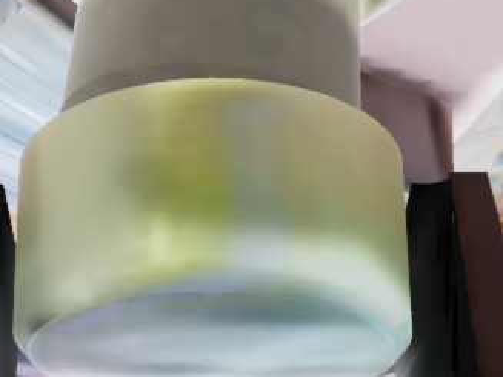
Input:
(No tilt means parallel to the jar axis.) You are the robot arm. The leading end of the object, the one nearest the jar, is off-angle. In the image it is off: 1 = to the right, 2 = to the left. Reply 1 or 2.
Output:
2

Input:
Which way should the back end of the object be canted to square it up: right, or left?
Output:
It should be canted left.

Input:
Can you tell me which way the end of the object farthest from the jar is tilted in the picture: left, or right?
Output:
Right

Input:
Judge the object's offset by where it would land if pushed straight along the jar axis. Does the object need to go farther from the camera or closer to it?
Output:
Farther from the camera, by 2.7 mm.

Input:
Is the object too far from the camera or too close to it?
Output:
Too close to the camera, by 2.7 mm.
